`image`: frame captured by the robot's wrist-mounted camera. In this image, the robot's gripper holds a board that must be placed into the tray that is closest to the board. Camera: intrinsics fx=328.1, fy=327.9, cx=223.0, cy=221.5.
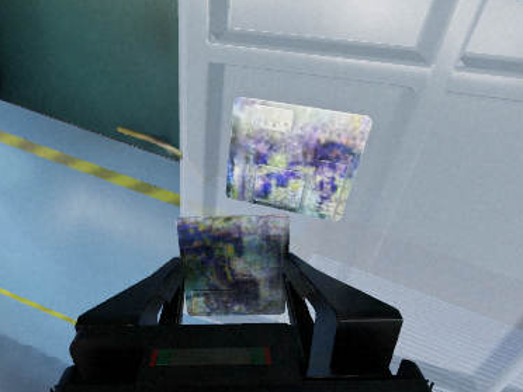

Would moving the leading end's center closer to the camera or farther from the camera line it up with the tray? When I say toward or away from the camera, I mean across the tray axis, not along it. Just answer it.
closer
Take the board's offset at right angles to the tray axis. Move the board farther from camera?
No
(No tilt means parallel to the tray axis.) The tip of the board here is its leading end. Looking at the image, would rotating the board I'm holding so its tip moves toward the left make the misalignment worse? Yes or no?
Yes
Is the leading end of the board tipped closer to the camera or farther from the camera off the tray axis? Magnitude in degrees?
farther, 9 degrees
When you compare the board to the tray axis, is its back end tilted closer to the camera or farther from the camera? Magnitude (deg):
closer, 9 degrees
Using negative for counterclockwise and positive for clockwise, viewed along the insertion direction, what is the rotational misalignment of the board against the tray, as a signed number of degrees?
-7°
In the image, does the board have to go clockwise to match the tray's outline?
Yes.
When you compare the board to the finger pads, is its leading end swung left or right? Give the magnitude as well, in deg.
Hard to tell from this view: probably between 37 degrees left and 32 degrees right. A closer look or another angle would help.
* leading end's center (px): (234, 269)
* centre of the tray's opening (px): (275, 237)
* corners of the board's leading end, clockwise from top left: (175, 217), (291, 213), (284, 313), (187, 315)
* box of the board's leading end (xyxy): [175, 213, 291, 315]
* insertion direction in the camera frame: [0.29, -0.53, 0.80]
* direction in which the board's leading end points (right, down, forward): [0.02, -0.47, 0.88]
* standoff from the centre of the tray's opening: 18 mm
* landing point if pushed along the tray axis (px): (242, 250)
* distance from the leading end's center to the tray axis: 23 mm
